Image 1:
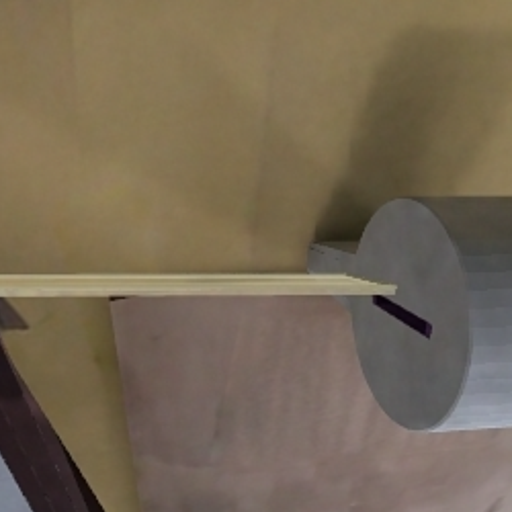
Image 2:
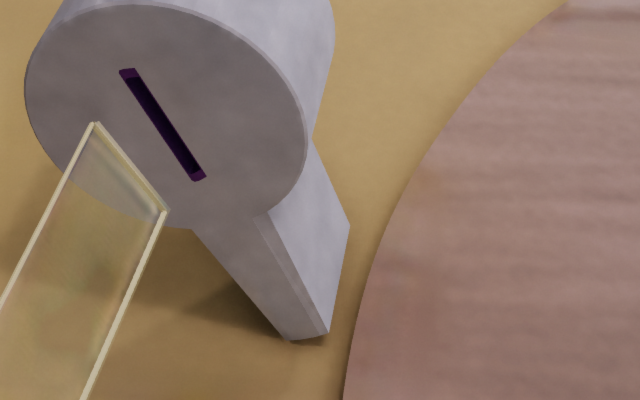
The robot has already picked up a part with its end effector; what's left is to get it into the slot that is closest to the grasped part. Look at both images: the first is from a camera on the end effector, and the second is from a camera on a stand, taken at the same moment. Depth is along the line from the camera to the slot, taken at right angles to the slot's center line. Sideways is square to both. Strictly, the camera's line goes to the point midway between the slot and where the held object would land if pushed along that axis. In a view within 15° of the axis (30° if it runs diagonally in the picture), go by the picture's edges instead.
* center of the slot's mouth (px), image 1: (398, 312)
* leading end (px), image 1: (373, 283)
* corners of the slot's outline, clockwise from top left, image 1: (375, 292), (426, 322), (425, 335), (374, 304)
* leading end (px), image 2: (132, 163)
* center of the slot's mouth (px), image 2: (164, 126)
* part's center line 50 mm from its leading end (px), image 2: (55, 324)
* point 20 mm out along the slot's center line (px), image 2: (140, 183)
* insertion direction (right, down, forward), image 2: [0.16, -0.68, 0.72]
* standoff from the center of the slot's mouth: 7.2 mm
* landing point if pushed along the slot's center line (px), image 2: (141, 143)
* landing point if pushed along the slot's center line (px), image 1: (396, 282)
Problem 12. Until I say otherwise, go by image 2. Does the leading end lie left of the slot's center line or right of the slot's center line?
left
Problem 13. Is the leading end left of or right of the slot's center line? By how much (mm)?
left, 3.4 mm
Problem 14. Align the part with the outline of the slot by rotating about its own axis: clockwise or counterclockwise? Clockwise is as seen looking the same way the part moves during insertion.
clockwise
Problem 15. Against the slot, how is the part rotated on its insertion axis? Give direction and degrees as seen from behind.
Anticlockwise 7°
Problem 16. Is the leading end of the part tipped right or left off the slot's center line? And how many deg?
right, 1 degree
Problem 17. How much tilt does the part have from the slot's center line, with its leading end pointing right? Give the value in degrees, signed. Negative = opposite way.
1
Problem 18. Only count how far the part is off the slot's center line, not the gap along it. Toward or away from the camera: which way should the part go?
Toward the camera
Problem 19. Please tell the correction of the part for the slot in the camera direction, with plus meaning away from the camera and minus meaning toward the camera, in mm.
-8.2 mm
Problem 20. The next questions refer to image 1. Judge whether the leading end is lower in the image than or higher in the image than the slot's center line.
higher
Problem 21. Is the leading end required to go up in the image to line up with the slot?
no
